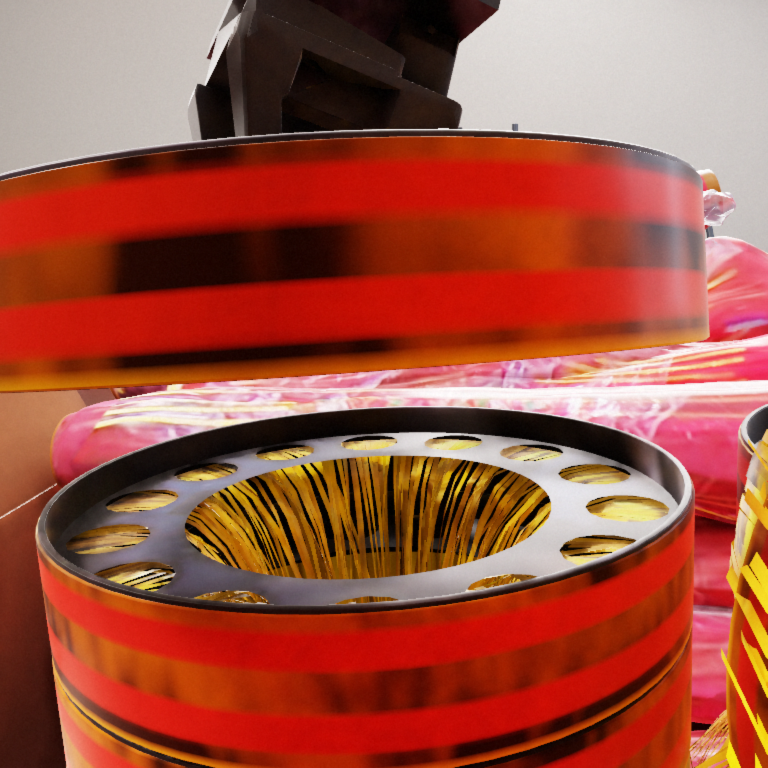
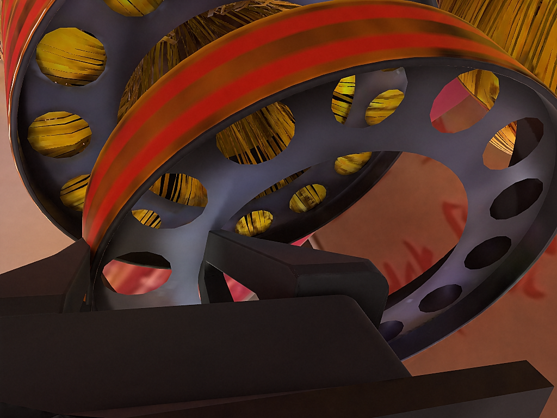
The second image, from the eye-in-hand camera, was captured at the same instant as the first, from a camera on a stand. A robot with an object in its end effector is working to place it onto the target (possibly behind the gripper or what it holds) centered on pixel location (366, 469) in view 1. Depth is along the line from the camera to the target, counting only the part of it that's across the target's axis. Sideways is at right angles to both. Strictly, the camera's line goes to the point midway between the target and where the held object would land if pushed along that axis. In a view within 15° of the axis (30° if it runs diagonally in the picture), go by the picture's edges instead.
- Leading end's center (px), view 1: [331, 361]
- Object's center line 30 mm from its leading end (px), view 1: [322, 233]
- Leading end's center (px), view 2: [317, 217]
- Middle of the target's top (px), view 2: [252, 135]
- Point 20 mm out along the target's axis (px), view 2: [271, 170]
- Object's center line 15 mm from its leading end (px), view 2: [330, 246]
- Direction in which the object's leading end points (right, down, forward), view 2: [-0.27, -0.70, 0.67]
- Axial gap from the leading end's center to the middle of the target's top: 33.3 mm
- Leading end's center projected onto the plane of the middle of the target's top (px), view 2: [284, 159]
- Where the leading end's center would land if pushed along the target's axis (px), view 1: [341, 495]

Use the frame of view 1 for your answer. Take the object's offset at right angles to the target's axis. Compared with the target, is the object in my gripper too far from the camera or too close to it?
It's too close to the camera.

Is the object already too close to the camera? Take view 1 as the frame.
Yes

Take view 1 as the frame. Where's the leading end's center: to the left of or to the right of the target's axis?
Left

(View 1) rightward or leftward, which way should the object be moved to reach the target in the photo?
rightward

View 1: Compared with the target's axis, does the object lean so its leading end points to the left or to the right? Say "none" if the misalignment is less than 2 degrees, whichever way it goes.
none

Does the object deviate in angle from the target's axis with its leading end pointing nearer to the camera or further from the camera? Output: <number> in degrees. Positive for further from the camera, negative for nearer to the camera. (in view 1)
-7

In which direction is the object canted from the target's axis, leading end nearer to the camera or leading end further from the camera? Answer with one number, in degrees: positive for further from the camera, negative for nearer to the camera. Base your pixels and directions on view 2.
+6

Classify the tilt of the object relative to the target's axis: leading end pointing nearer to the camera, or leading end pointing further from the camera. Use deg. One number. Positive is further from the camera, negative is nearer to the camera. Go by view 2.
+6

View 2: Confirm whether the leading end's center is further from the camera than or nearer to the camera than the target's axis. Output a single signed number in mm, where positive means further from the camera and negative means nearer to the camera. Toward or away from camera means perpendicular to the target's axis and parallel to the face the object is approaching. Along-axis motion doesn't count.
+21.2

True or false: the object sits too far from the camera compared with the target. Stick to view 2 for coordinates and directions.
True
